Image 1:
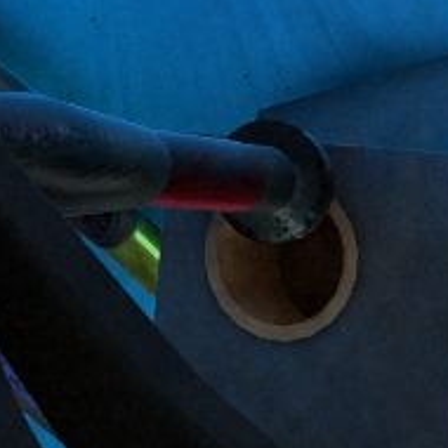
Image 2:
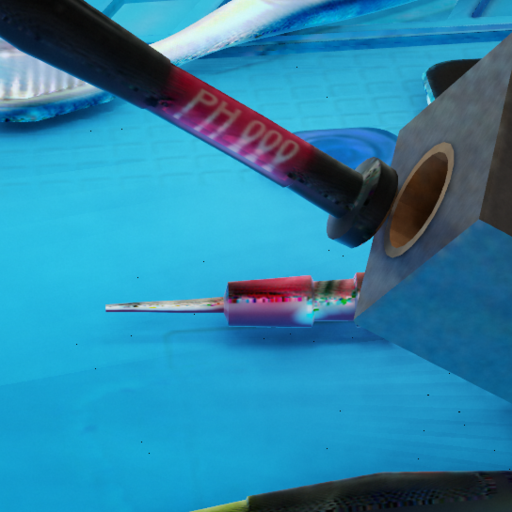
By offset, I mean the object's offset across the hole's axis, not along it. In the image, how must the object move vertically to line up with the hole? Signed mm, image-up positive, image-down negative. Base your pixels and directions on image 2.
+4.7 mm
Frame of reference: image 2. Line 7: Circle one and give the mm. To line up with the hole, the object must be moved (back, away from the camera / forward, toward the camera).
Forward, toward the camera, 7.2 mm
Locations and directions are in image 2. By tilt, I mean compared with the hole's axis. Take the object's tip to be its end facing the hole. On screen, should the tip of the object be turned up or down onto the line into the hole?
up
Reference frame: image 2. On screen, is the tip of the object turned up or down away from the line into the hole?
down
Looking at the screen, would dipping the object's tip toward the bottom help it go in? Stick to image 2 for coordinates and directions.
No
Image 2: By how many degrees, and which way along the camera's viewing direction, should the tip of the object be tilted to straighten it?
2° toward the camera
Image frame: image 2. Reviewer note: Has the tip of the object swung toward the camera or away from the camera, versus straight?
The tip has swung 2° away from the camera.
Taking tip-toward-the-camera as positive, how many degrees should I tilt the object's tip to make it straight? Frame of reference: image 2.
2 degrees
